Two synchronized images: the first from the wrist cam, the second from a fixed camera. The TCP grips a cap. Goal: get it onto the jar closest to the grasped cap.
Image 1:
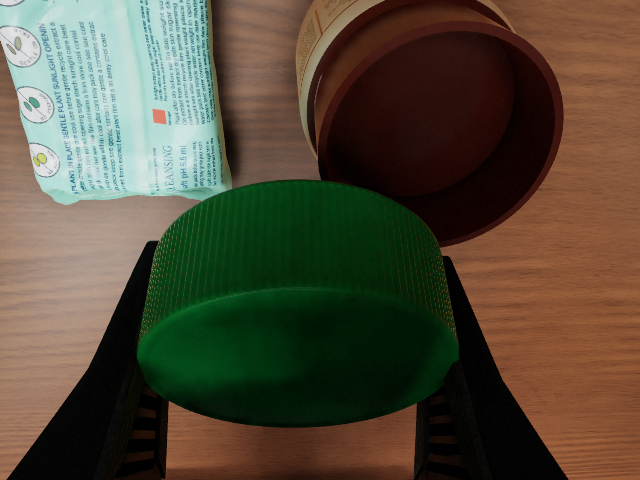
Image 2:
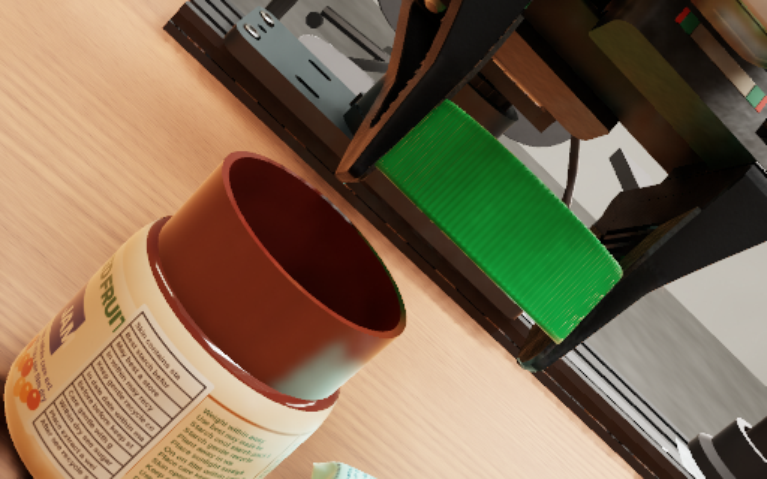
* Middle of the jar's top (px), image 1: (440, 151)
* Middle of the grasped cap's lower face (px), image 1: (299, 279)
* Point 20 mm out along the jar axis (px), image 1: (464, 193)
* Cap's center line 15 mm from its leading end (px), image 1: (299, 335)
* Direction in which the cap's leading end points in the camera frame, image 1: [-0.03, -0.78, 0.63]
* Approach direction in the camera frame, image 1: [-0.06, -0.58, 0.81]
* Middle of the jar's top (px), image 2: (317, 241)
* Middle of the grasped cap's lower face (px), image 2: (463, 252)
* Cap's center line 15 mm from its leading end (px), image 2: (504, 210)
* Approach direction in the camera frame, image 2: [-0.69, 0.66, 0.30]
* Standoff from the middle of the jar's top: 0.0150 m
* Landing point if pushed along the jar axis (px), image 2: (423, 289)
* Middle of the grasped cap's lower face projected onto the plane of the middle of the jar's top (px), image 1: (297, 242)
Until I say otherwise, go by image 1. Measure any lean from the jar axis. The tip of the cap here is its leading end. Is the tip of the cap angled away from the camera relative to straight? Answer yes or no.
no
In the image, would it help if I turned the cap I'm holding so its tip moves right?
No
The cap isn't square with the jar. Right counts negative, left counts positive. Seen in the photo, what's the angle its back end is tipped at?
6°
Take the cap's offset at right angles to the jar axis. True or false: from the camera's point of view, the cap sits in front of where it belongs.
False
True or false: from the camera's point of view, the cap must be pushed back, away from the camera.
False
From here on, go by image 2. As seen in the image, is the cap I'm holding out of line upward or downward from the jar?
downward
